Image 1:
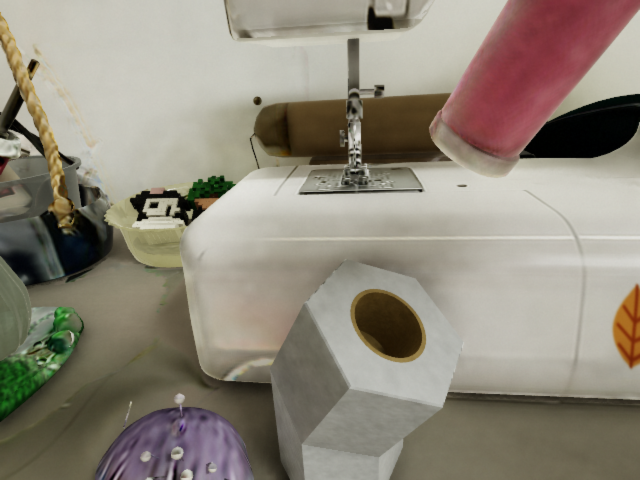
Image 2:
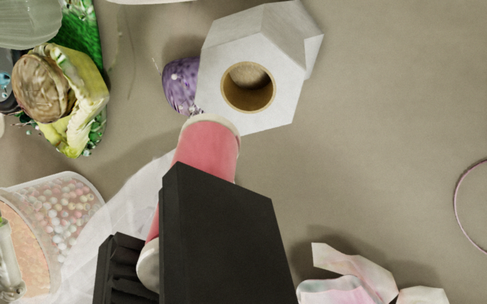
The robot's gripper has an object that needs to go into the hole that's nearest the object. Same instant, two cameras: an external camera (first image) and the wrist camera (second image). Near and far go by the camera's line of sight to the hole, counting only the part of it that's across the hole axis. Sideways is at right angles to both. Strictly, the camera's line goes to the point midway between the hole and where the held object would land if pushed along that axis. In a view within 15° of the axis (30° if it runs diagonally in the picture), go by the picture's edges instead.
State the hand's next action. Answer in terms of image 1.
Move the object 10.1 mm right and 5.4 mm towards the camera. Then slide it straight in.
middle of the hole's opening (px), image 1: x=388, y=323
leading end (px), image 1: x=467, y=149
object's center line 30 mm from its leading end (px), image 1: x=566, y=11
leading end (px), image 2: x=210, y=138
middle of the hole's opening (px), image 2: x=248, y=88
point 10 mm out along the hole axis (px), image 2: x=246, y=98
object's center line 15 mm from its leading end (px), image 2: x=204, y=166
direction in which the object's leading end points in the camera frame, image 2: [0.07, -0.59, 0.80]
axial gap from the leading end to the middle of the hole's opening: 54.3 mm
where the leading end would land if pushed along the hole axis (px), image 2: x=228, y=72
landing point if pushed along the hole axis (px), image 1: x=369, y=293

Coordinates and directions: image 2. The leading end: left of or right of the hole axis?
left

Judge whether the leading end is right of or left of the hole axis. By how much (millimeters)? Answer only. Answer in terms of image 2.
left, 10.0 mm
